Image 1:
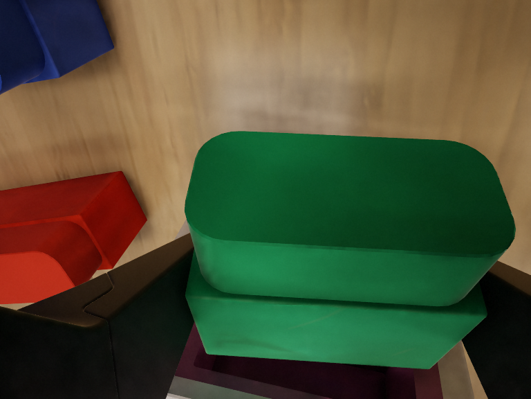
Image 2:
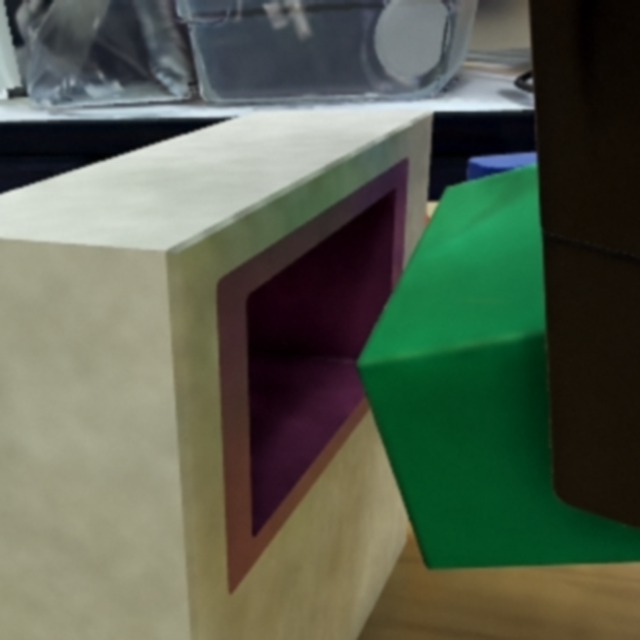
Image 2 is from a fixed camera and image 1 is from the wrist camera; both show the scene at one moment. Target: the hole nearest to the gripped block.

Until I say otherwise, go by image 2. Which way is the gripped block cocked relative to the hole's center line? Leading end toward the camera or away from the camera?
Away

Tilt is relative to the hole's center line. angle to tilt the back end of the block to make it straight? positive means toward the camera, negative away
-5°

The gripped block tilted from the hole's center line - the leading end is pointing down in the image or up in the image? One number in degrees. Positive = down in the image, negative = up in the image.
17

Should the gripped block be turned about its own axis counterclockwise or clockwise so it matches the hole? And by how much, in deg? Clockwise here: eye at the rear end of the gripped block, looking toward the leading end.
Clockwise, 8°

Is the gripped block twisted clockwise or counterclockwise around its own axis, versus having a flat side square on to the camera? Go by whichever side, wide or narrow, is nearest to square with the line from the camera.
Counterclockwise

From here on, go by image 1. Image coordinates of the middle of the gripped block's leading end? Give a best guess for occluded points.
[316, 308]

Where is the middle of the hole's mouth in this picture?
[308, 341]

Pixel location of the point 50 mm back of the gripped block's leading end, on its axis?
[339, 211]

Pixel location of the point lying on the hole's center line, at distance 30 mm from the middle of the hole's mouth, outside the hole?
[323, 276]

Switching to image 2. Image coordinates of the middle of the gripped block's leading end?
[437, 353]

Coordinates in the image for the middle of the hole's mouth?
[333, 339]

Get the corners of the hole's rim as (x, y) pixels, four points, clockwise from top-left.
[245, 296], [396, 187], [387, 366], [252, 540]

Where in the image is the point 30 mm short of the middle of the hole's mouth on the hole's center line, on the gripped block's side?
[537, 363]

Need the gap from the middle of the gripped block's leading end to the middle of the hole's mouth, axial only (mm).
16.2 mm

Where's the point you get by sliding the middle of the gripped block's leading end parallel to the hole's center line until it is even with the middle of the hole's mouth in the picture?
[333, 341]

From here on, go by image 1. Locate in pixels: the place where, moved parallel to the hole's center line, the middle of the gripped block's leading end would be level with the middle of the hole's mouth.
[308, 341]
